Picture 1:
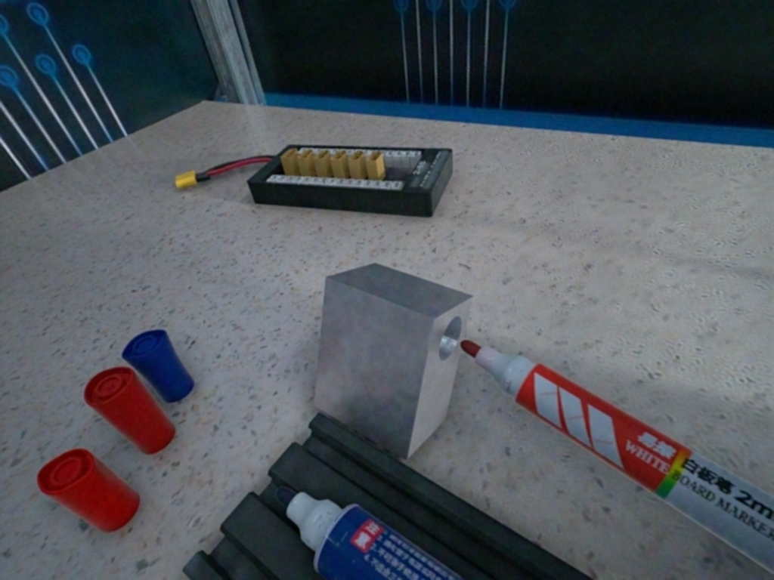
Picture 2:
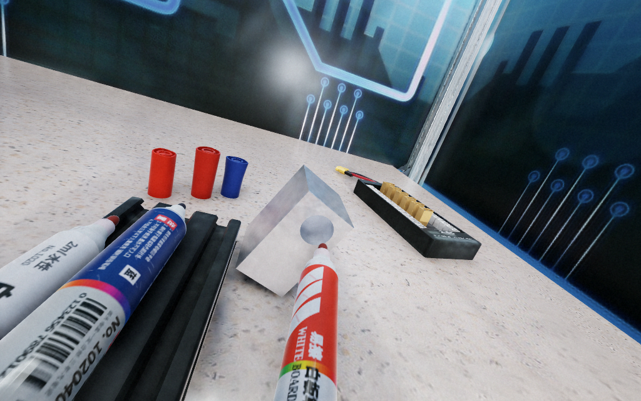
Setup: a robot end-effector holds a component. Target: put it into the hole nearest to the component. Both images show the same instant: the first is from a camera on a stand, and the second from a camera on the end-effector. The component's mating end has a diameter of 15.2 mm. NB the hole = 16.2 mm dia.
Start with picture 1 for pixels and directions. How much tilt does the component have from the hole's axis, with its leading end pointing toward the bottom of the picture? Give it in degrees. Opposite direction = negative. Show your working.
Leading end at x=461, y=342
50 mm back along its center line: x=601, y=428
If it were straight, that would be at x=613, y=403
The difference has a component of 27.6 px toward the bottom of the picture
At about 3.42 px/mm, that's 27.6 / 3.42 = 8.1 mm
Its back end leans asin(8.1 / 50) = 9° that way, so its leading end points toward the top of the picture
Final answer: -9
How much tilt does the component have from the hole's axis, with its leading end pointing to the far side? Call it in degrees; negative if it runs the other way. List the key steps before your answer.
If it were straight, the component would be seen about 73° from end-on
It's seen about 69° from end-on
Its back end leans 73 - 69 = 4° to the near side, so its leading end points to the far side
Final answer: +4
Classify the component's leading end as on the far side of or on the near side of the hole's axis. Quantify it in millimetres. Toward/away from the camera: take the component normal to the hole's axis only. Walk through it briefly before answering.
Picture 1: leading end at x=461, y=342, hole at x=450, y=338
Picture 2: leading end at x=323, y=244, hole at x=317, y=230
Let g be the gap along the axis, d the offset away from picture 1's camera, and s the offset downward in picture 1
s ≈ -0.1 mm
In picture 1 it looks 3.8 mm out along the axis: 0.95 g + 0.32 d = 3.8
In picture 2 it looks 7.3 mm out along the axis: 0.49 g + 0.86 d + 0.16 s = 7.3
Solving: g = 1.4 mm, d = 7.7 mm
Final answer: Far side, 7.7 mm
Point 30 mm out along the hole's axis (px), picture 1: x=538, y=373
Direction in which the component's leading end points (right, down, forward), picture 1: [-0.72, -0.43, 0.55]
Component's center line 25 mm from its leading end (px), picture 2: x=319, y=277
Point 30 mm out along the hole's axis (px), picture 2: x=324, y=269
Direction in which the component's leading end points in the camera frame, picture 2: [0.07, -0.38, 0.92]
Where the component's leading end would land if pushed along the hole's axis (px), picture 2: x=322, y=243
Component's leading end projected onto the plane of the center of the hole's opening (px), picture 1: x=457, y=340
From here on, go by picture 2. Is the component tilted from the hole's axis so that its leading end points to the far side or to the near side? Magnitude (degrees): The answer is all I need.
Far side, 2°
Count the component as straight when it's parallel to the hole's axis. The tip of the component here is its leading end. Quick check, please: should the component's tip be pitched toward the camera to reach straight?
Yes
